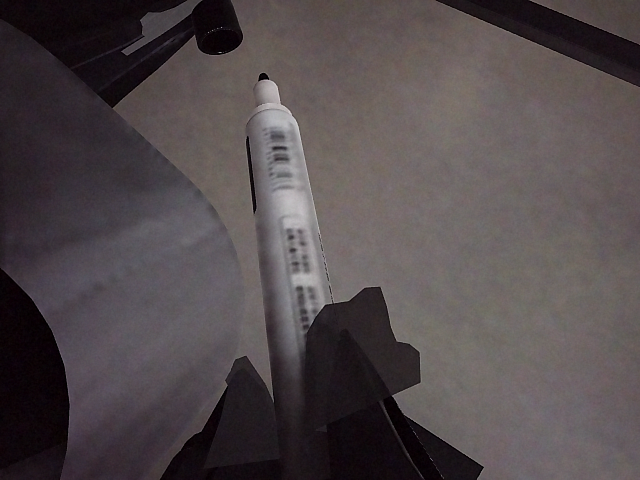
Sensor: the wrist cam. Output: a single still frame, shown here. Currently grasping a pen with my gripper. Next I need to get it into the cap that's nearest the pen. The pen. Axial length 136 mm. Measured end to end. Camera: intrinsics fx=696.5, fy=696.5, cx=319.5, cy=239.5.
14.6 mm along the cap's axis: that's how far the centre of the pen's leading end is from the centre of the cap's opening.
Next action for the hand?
Swing the pen's back end 5° right and 26° farther from the camera, pivoting on its leading end. Move the pen 10 mm left. Then slide it straight in.
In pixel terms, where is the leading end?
(263, 74)
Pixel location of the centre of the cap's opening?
(220, 42)
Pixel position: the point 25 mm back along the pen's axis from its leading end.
(271, 126)
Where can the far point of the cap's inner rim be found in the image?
(224, 52)
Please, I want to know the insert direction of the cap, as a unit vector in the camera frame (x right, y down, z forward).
[-0.28, -0.92, 0.26]
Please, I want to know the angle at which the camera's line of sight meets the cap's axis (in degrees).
57
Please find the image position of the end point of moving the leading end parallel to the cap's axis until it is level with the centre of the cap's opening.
(250, 33)
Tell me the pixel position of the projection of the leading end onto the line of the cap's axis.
(232, 83)
